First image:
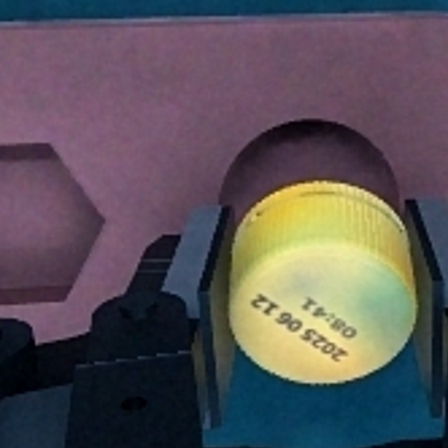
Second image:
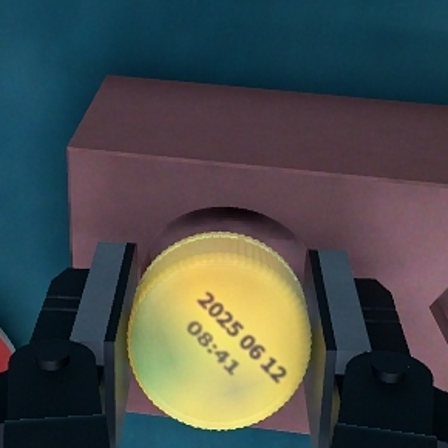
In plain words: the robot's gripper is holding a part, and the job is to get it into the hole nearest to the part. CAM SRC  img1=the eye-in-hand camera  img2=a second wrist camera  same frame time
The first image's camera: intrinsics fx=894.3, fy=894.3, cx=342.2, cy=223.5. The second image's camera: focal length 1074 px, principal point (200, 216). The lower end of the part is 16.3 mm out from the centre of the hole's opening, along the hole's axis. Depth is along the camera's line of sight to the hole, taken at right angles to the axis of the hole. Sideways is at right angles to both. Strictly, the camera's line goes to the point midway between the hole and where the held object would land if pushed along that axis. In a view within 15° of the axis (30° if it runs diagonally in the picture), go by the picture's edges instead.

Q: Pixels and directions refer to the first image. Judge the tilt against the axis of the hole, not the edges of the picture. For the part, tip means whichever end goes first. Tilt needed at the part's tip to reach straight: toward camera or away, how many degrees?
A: Away, 17°

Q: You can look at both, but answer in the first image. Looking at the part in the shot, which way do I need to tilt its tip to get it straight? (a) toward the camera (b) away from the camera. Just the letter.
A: b

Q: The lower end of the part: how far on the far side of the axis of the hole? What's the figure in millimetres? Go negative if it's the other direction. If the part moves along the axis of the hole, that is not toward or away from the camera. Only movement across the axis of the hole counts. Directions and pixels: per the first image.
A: 4

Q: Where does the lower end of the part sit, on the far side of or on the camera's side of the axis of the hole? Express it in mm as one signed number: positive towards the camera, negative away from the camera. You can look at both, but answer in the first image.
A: -4
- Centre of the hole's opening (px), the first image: (310, 210)
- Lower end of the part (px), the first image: (321, 256)
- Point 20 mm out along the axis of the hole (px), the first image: (323, 237)
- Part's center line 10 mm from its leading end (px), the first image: (322, 293)
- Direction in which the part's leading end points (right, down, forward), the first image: [-0.04, -0.57, 0.82]
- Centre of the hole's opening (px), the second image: (229, 285)
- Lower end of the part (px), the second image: (219, 316)
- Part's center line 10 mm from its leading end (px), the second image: (219, 333)
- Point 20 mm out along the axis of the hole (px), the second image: (215, 348)
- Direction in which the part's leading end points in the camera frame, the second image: [0.02, -0.18, 0.98]
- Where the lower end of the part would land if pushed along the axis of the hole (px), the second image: (230, 266)
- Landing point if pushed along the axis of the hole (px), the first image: (310, 232)

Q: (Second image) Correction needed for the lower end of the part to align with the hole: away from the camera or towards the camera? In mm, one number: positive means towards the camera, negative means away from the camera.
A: -4
